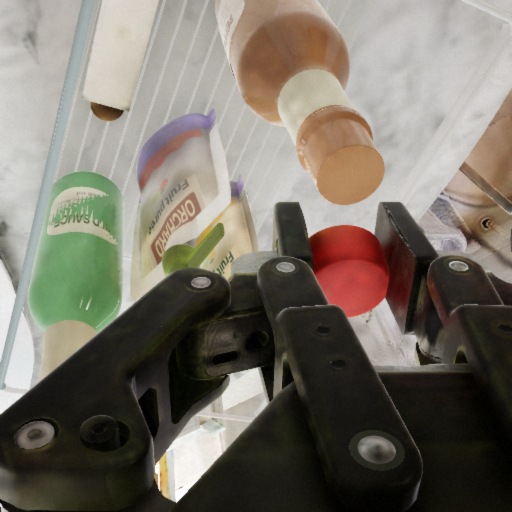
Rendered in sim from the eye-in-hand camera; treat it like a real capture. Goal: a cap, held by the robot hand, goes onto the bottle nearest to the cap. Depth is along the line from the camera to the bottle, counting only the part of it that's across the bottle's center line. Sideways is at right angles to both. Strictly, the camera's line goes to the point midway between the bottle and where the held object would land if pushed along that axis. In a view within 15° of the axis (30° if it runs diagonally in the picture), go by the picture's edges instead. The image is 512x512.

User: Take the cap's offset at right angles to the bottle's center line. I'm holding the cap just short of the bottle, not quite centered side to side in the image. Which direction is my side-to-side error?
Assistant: Leftward.
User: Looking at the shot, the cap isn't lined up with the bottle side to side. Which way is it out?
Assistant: Left
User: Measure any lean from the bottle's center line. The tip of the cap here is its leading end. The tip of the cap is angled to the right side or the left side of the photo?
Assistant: It is angled to the right side.
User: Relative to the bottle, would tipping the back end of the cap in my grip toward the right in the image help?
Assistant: Yes
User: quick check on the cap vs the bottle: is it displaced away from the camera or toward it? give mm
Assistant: away from the camera, 1.9 mm
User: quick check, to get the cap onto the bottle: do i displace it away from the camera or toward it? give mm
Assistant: toward the camera, 1.9 mm
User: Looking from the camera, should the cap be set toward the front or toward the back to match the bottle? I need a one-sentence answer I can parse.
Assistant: It should be set toward the front.
